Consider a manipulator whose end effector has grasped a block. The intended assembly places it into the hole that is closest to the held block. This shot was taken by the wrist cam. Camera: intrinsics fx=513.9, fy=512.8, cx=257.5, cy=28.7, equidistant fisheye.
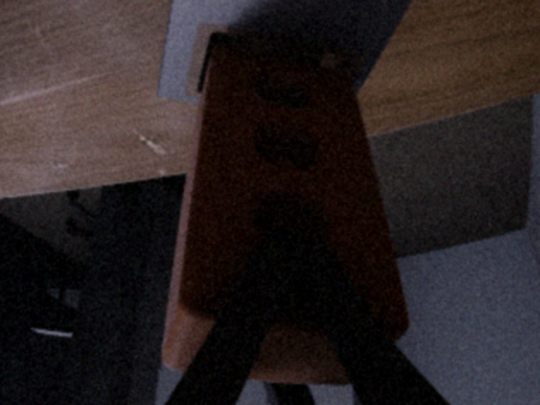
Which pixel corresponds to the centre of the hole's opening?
(271, 76)
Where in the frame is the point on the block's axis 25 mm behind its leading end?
(273, 134)
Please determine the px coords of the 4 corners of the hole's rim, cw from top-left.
(211, 30), (352, 58), (321, 115), (196, 92)
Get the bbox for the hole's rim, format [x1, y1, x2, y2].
[196, 30, 352, 115]
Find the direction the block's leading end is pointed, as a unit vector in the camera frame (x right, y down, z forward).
[0.00, -0.49, 0.87]
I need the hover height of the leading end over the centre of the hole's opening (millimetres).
7
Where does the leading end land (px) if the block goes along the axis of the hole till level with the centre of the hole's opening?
(272, 79)
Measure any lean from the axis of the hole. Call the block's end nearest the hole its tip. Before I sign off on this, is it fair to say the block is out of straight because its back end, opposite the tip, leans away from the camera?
No
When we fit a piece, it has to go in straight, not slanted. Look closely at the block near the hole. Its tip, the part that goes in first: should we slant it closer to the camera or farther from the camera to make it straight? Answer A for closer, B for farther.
A
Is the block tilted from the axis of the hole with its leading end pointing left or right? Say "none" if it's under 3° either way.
none
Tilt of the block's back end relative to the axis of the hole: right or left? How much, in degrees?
2° right
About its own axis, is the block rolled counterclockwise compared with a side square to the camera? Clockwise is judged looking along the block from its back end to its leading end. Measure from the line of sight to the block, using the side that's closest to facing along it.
no
